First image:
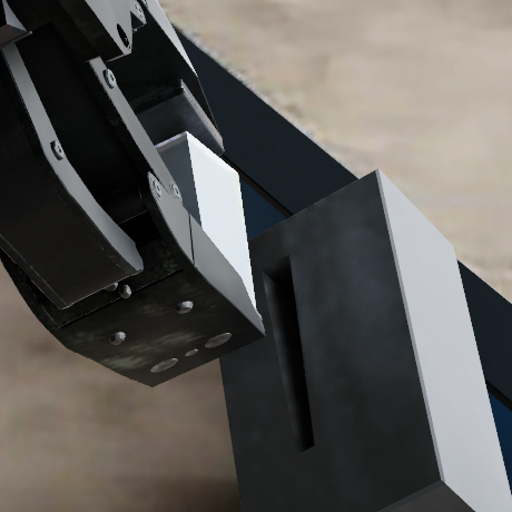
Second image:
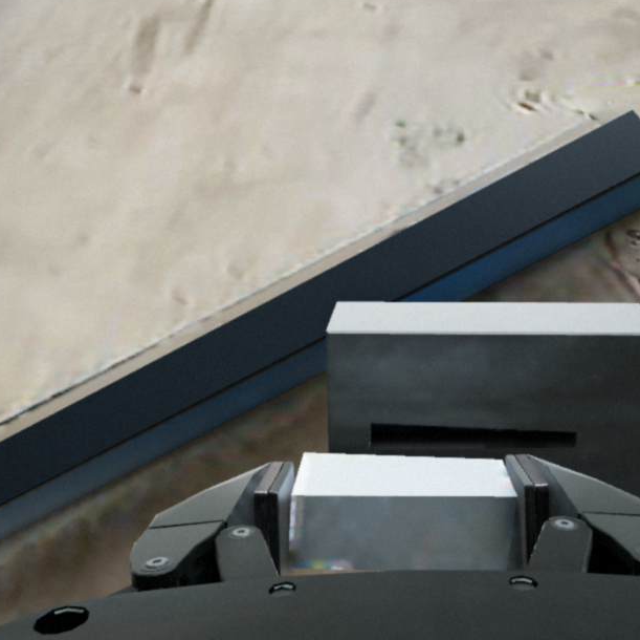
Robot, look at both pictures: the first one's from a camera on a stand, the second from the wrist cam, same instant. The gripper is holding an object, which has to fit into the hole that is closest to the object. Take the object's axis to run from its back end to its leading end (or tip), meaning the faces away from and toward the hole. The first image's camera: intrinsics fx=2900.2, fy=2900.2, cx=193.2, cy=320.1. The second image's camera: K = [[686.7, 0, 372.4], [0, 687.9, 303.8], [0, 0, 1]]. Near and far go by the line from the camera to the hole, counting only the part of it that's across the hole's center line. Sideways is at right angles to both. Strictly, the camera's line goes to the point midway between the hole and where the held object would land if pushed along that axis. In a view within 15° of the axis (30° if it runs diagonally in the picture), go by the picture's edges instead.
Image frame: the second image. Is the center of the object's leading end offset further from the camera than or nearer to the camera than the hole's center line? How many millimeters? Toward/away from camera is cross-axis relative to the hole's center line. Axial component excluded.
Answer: 3 mm nearer
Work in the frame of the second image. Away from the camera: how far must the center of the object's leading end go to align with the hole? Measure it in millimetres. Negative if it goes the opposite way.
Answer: 3
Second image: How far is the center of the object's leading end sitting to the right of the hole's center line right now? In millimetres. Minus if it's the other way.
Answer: -18
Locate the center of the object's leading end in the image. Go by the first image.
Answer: [247, 252]
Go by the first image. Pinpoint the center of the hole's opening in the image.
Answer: [293, 351]
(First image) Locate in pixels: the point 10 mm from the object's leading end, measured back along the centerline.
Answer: [221, 226]
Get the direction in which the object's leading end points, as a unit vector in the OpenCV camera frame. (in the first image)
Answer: [0.57, 0.52, 0.64]
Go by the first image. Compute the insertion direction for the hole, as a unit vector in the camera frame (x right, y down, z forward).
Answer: [0.56, 0.51, 0.65]
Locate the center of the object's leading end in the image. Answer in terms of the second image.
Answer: [402, 457]
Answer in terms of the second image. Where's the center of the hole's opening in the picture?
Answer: [472, 435]
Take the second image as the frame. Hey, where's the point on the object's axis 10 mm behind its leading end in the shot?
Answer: [402, 477]
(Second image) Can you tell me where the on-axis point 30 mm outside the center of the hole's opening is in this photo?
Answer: [487, 492]
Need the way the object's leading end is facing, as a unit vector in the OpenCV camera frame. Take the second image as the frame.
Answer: [0.05, -0.23, 0.97]
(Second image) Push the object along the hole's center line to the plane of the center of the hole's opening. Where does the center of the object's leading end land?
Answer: [401, 432]
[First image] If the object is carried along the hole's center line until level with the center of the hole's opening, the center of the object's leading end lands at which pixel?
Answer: [284, 287]
